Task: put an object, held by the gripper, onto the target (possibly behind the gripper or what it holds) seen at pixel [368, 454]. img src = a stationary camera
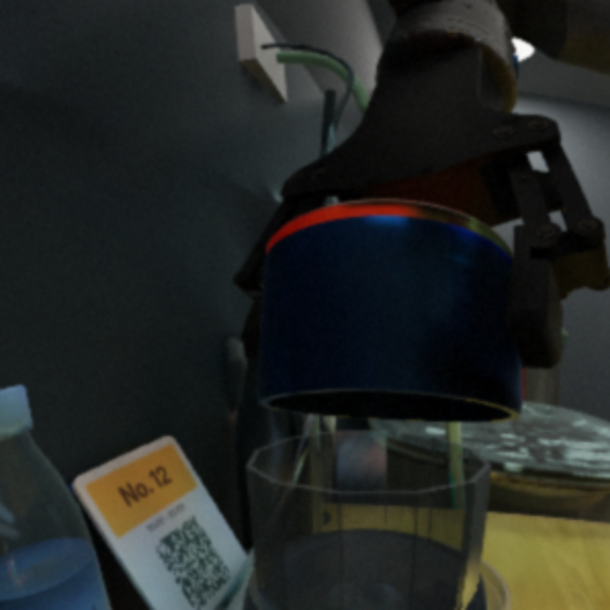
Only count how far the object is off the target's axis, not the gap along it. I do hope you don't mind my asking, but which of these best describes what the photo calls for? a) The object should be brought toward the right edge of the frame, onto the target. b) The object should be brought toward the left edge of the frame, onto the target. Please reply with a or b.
b
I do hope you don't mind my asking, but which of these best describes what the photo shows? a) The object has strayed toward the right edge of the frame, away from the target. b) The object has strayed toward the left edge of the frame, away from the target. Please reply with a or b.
a
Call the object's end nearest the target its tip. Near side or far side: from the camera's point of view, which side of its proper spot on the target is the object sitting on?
Far side
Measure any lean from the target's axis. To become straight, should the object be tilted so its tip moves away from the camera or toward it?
It should be tilted so its tip moves away from the camera.
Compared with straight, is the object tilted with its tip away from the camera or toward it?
It's tilted with its tip toward the camera.
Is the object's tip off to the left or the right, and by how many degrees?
The left, 2°
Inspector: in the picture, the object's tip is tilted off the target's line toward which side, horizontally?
Left
